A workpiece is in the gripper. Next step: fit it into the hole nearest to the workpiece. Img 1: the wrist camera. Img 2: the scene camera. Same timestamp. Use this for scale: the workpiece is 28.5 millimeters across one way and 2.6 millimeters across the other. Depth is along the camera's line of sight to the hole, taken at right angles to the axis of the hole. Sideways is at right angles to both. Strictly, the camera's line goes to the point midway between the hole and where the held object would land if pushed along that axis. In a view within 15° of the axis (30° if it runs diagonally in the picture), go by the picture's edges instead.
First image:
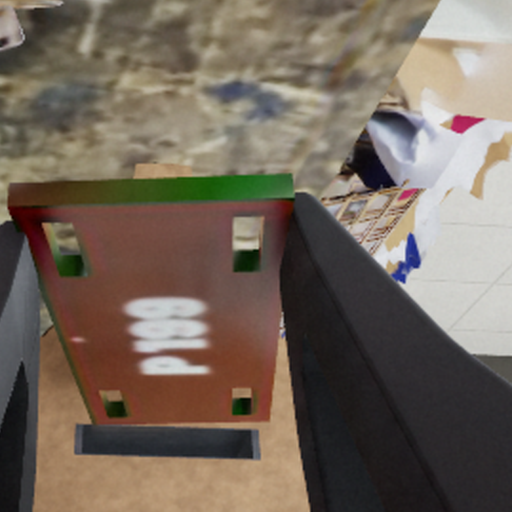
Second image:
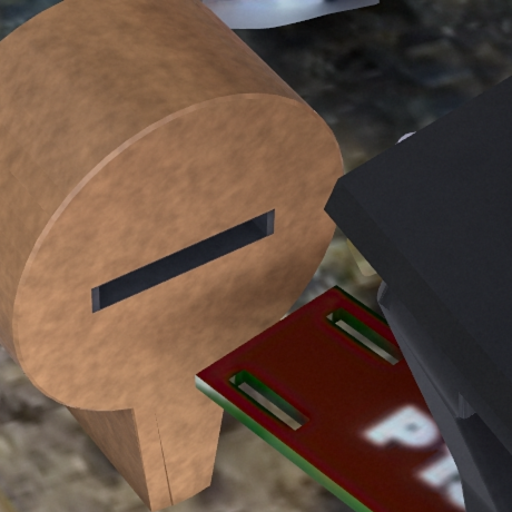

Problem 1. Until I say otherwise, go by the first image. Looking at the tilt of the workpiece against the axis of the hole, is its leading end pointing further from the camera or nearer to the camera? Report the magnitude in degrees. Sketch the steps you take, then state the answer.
Leading end at (180, 415)
50 mm back along its center line: (164, 301)
If it were straight, that would be at (228, 283)
The difference has a component of 38.3 px nearer to the camera
At about 7.54 px/mm, that's 38.3 / 7.54 = 5.1 mm
Its rear end leans asin(5.1 / 50) = 6° that way, so its leading end points further from the camera
=> 6° further
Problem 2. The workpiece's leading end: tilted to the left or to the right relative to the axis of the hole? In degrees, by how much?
7° right
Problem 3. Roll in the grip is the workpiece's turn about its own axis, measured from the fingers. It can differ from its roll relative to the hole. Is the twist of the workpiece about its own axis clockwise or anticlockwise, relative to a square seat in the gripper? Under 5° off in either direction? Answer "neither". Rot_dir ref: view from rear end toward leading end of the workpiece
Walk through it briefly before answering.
Across its leading end, its midline runs from (92, 416) to (269, 413)
Square in the fingers, that would run from (92, 419) to (268, 410)
So it's rolled about 2° clockwise
=> neither
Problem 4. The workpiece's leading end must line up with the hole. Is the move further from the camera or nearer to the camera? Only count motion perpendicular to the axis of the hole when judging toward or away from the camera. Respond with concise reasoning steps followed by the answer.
The first image: leading end at (180, 415), hole at (167, 441)
The second image: leading end at (266, 335), hole at (184, 260)
Let g be the gap along the axis, d the offset away from the first image's camera, and s the offset to the right in the first image
s ≈ 0.5 mm
In the first image it looks 4.5 mm out along the axis: 0.3 g + 0.95 d = 4.5
In the second image it looks 16.6 mm out along the axis: 0.79 g + 0.39 d - 0.47 s = 16.6
Solving: g = 22.5 mm, d = -2.4 mm
=> further
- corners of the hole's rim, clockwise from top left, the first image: (82, 424), (251, 430), (253, 458), (81, 453)
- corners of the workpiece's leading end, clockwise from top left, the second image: (195, 374), (336, 284), (336, 297), (195, 387)
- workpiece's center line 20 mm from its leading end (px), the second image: (360, 404)
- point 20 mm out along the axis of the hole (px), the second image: (254, 338)
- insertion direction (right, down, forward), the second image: [-0.49, -0.63, 0.61]
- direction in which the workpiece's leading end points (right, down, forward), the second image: [-0.62, -0.52, 0.59]
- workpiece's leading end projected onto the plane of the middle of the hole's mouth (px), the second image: (186, 248)
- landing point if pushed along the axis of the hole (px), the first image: (165, 456)
